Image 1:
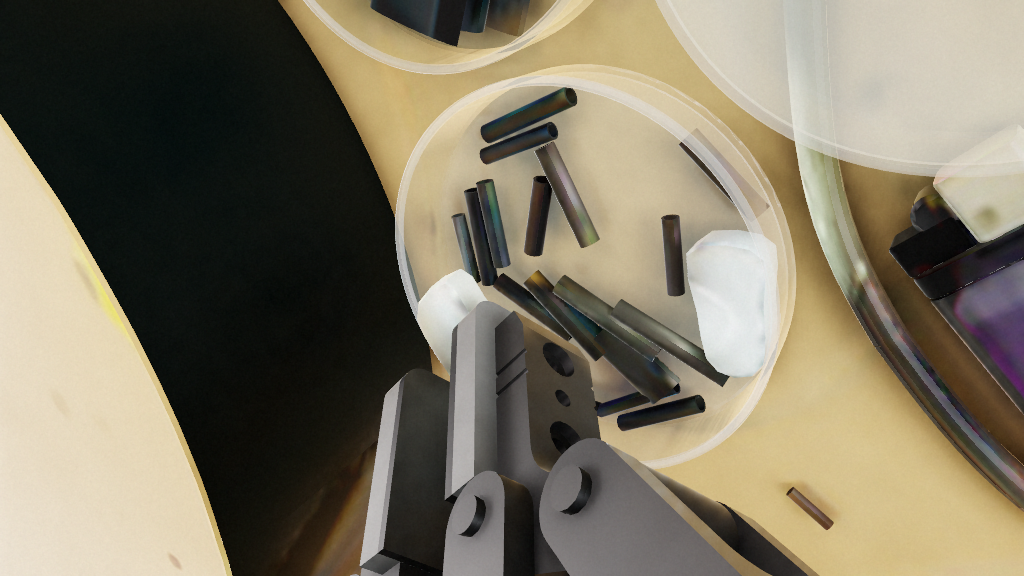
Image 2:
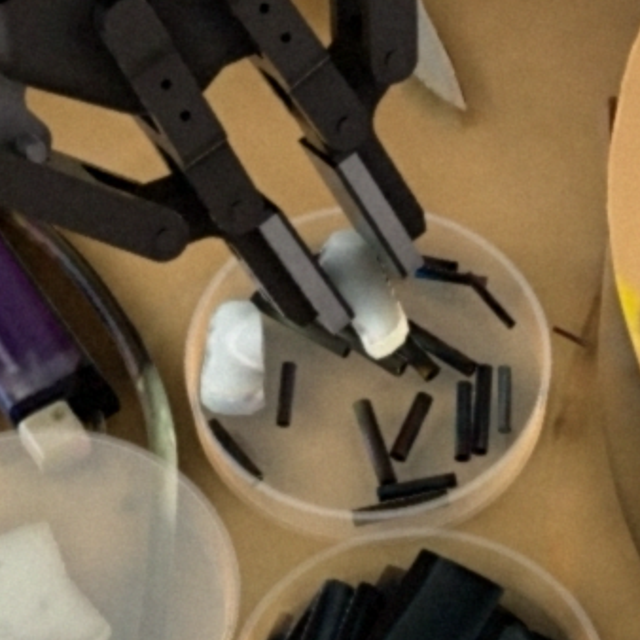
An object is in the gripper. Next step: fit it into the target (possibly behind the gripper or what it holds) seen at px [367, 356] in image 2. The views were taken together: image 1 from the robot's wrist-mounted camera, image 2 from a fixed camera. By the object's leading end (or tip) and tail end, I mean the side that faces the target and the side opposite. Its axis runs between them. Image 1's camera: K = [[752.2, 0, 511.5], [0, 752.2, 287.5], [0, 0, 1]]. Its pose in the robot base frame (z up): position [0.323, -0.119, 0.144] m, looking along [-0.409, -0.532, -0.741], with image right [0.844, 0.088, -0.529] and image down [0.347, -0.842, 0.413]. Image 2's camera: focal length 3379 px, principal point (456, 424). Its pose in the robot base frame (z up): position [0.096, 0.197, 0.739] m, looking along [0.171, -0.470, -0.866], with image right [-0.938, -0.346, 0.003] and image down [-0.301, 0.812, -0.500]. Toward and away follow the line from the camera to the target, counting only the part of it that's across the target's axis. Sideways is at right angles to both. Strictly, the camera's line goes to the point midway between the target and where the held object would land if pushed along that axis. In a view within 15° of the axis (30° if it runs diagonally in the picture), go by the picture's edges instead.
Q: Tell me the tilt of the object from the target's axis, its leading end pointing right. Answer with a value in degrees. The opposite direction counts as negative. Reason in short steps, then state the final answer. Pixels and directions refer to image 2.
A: Leading end at (367, 299)
10 mm back along its center line: (357, 279)
If it were straight, that would be at (366, 277)
The difference has a component of 8.4 px left
At about 4.17 px/mm, that's 8.4 / 4.17 = 2.0 mm
Its tail end leans asin(2.0 / 10) = 12° that way, so its leading end points right
Answer: +12
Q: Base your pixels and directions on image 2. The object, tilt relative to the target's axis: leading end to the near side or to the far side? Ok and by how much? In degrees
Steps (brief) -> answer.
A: Leading end at (367, 299)
10 mm back along its center line: (357, 279)
If it were straight, that would be at (366, 277)
The difference has a component of 1.5 px to the near side
At about 3.52 px/mm, that's 1.5 / 3.52 = 0.4 mm
Its tail end leans asin(0.4 / 10) = 2° that way, so its leading end points to the far side
Answer: 2 degrees to the far side
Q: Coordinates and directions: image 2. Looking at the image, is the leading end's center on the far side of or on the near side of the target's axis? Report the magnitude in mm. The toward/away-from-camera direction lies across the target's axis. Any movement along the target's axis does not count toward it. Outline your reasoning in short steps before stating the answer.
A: Image 2: leading end at (367, 299), target at (367, 356)
Image 1: leading end at (494, 351), target at (560, 292)
Let g be the gap along the axis, d the offset away from image 2's camera, and s the offset to the right in image 2
s ≈ 0.3 mm
In image 2 it looks 13.7 mm out along the axis: 0.52 g + 0.86 d = 13.7
In image 1 it looks 0.2 mm across the axis (down is positive): 0.83 d - 0.55 s = 0.2
Solving: g = 25.6 mm, d = 0.4 mm
Answer: 0.4 mm to the far side
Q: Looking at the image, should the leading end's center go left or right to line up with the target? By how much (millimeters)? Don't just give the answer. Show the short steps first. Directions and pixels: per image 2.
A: Leading end at (367, 299), target at (367, 356)
Gap along the axis ≈ 25.8 mm
Pushed straight in, it lands at (369, 354)
Its miss has a component of 1.3 px right
Scale that way ≈ 4.02 px/mm
Offset = 1.3 / 4.02 = 0.3 mm
Answer: 0.3 mm left
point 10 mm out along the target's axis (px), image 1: (537, 313)
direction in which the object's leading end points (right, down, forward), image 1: [0.36, -0.36, 0.86]
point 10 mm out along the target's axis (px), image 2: (367, 335)
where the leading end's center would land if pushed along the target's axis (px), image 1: (559, 294)
